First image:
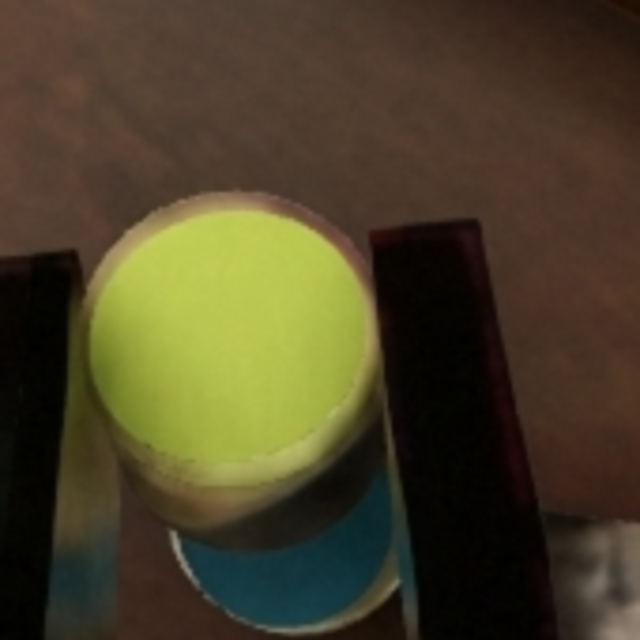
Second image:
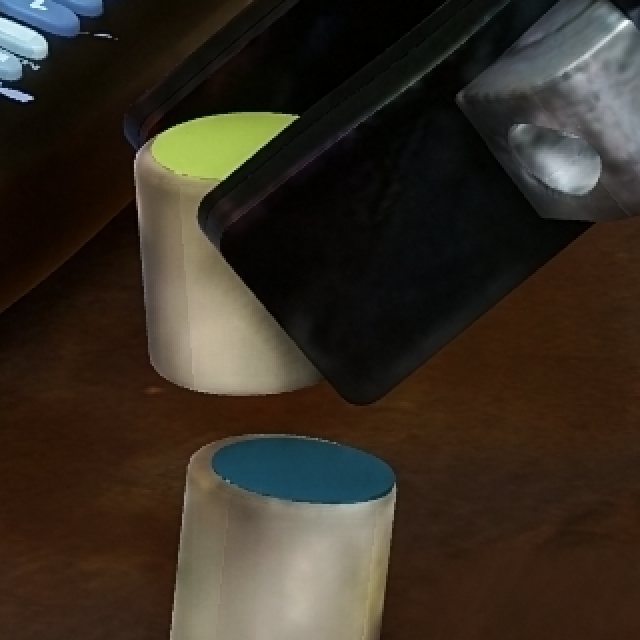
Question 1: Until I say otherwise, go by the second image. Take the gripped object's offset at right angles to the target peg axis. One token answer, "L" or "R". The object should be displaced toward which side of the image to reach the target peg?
R

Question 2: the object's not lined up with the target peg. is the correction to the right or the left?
to the right

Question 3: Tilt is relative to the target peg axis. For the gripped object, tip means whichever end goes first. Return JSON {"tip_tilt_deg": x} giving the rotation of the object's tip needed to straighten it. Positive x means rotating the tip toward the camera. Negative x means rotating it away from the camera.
{"tip_tilt_deg": 3.6}

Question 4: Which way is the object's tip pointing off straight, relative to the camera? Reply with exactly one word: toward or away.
away

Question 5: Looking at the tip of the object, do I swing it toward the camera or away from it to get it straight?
Toward

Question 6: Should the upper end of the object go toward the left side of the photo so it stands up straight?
No

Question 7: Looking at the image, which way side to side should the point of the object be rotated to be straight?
Left

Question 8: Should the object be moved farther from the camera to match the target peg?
Yes

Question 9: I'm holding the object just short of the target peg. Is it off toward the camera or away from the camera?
It's off toward the camera.

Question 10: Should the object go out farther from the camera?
Yes
